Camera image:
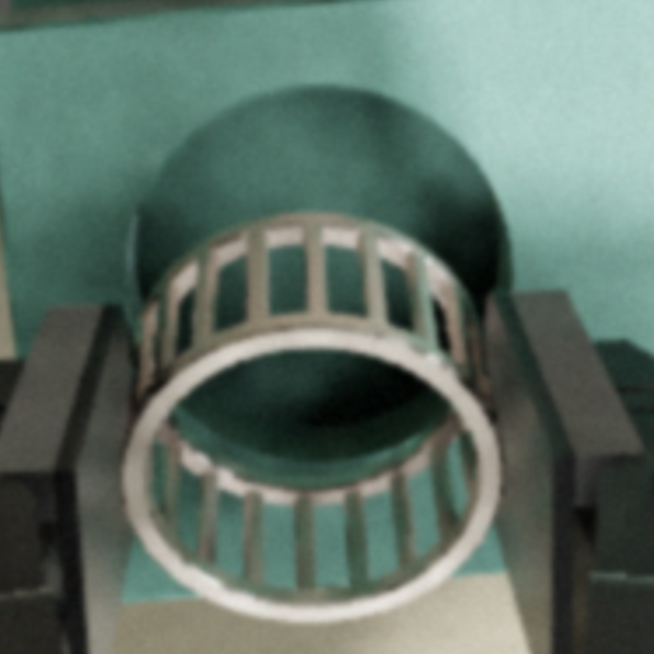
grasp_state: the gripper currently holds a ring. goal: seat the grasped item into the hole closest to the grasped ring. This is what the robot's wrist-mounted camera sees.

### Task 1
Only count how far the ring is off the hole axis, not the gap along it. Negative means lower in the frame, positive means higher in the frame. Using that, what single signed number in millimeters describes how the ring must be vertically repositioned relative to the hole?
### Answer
+6.2 mm
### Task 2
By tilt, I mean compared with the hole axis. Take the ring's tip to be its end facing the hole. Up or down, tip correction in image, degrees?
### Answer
Down 20.0°
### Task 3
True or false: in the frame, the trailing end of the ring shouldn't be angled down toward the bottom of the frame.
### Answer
True
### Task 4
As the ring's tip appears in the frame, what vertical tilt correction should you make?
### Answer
Tip tilted down
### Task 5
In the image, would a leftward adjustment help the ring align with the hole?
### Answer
No
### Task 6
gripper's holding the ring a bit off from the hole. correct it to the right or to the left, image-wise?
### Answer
to the right
